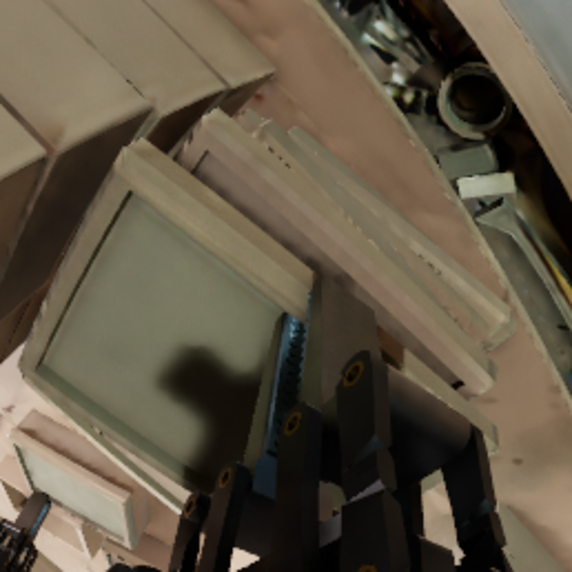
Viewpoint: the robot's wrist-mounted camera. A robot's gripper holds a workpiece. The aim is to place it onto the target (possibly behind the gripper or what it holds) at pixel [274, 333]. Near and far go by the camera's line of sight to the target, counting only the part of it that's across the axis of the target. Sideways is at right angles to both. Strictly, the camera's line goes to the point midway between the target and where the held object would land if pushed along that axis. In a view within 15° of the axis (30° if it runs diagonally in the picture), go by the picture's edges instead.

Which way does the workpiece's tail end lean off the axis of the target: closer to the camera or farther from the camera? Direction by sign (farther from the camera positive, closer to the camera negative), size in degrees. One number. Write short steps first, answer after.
If it were straight, the workpiece would be seen about 51° from end-on
It's seen about 44° from end-on
Its tail end leans 51 - 44 = 7° closer to the camera, so its leading end points farther from the camera
So: -7
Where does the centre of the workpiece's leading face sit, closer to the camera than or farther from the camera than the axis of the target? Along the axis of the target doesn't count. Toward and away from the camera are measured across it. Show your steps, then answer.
Leading end at (239, 388), target at (274, 333)
Gap along the axis ≈ 46.2 mm
Pushed straight on, it lands at (280, 326)
Its miss has a component of 8.3 px closer to the camera
Scale that way ≈ 1.49 px/mm
Offset = 8.3 / 1.49 = 5.6 mm
So: closer
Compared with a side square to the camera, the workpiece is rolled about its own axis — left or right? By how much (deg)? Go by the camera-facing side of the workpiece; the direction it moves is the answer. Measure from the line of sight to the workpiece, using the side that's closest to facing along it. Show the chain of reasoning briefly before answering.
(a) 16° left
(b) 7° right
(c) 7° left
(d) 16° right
Across its leading end, its midline runs from (70, 262) to (389, 494)
Square to the camera, that would run from (58, 304) to (422, 468)
So it's rolled about 16° right
So: d
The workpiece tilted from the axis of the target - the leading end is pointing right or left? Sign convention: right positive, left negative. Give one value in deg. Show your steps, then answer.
Leading end at (239, 388)
10 mm back along its center line: (232, 404)
If it were straight, that would be at (229, 404)
The difference has a component of 2.7 px right
At about 2.43 px/mm, that's 2.7 / 2.43 = 1.1 mm
Its tail end leans asin(1.1 / 10) = 6° that way, so its leading end points left
So: -6
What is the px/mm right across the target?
2.0
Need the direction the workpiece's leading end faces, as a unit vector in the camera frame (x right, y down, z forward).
[0.17, -0.60, 0.79]
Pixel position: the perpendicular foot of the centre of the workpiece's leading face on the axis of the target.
(233, 394)
